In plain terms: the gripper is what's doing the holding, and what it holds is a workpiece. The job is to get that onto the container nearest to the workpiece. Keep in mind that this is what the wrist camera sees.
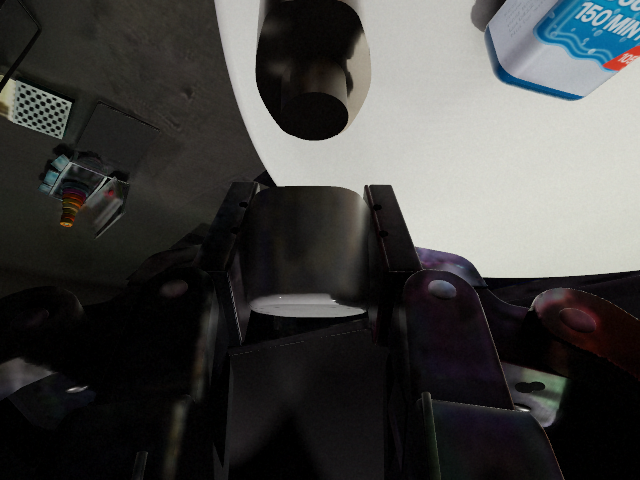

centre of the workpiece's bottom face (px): (310, 222)
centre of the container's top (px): (315, 118)
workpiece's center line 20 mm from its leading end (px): (310, 298)
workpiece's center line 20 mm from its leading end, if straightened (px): (311, 297)
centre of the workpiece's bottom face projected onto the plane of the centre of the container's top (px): (309, 143)

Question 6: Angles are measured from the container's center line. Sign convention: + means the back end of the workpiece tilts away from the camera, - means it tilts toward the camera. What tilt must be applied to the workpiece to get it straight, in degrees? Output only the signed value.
-7

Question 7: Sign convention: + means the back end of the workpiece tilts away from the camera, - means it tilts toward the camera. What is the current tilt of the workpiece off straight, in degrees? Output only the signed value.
+7

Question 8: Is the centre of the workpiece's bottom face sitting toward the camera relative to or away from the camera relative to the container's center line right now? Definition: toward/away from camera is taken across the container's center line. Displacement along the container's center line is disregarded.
away

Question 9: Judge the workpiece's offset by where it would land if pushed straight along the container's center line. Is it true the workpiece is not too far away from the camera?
No

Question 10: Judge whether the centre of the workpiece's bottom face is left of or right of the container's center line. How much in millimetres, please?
left, 1.7 mm

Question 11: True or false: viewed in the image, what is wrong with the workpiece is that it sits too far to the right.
False

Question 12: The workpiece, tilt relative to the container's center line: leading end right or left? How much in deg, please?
right, 1°

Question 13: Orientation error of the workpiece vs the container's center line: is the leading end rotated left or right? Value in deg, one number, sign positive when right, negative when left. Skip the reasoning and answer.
1
